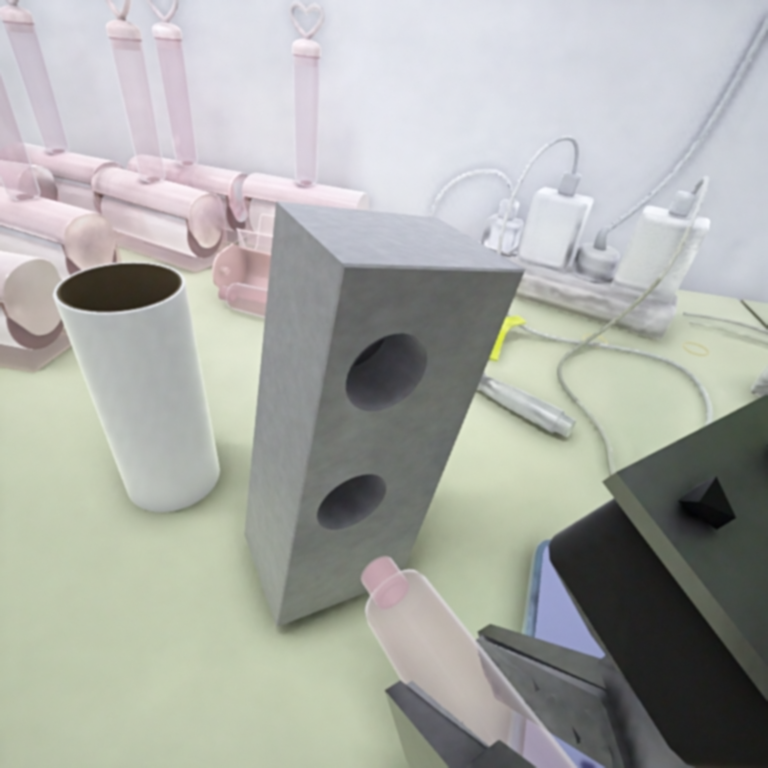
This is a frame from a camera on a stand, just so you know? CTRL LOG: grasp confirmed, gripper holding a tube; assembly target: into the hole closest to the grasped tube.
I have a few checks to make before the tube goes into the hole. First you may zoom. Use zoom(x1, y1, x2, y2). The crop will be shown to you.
zoom(170, 350, 580, 760)
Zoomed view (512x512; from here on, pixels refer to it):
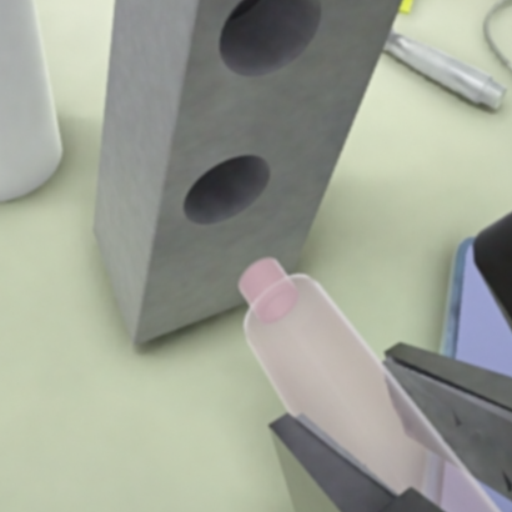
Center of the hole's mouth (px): (228, 190)
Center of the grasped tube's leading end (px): (258, 275)
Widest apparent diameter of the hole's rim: 98 px
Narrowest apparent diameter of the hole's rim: 53 px
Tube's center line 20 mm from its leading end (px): (305, 343)
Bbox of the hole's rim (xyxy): [183, 155, 270, 224]
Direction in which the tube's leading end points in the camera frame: [-0.51, -0.44, 0.74]
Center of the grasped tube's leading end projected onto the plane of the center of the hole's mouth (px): (227, 219)
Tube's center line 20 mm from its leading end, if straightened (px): (301, 352)

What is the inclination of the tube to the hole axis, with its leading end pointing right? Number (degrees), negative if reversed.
-5

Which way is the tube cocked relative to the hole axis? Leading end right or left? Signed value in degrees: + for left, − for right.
5

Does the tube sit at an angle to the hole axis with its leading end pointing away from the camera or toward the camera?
Away

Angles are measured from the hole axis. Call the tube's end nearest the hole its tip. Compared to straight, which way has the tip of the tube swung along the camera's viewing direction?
Away from the camera

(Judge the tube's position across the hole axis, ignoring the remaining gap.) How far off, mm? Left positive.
4 mm

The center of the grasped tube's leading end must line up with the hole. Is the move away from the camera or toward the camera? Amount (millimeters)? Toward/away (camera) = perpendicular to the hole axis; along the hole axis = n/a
11 mm toward
